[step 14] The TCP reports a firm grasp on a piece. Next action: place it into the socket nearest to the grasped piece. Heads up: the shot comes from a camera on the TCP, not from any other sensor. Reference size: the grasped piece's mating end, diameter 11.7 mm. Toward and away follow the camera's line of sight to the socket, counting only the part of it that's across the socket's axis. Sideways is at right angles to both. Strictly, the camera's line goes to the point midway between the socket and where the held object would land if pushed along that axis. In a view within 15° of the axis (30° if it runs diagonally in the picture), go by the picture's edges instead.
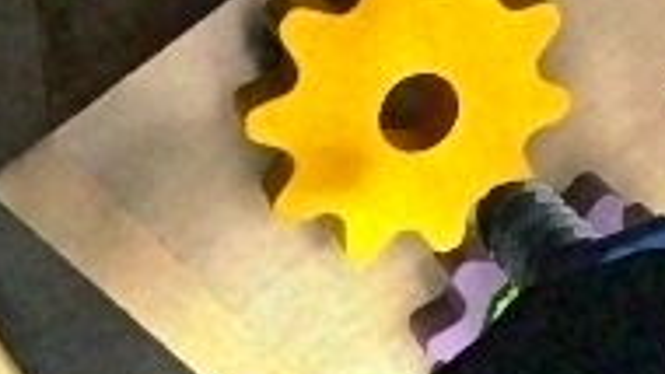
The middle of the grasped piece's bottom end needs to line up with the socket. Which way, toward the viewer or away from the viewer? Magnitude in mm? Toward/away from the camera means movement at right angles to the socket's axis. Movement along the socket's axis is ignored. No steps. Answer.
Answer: 3 mm toward

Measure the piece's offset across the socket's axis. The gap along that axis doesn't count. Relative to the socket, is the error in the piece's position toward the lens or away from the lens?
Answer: Away from the lens

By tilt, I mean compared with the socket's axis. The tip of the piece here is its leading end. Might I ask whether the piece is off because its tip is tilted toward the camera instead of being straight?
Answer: No

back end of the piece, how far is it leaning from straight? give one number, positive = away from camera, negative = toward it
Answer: -11.5°

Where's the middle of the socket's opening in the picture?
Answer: (419,113)

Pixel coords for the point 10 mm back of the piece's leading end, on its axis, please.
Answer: (537,246)

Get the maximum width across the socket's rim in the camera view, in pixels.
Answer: 86

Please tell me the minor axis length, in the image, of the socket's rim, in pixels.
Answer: 72

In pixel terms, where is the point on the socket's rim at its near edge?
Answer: (393,86)

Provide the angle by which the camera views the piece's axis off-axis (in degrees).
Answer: 29.0

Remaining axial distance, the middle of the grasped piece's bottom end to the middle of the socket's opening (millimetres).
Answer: 29 mm

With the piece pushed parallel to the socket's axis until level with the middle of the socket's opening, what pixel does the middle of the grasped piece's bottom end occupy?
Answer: (428,129)

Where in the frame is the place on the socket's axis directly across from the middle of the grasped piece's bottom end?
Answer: (501,200)
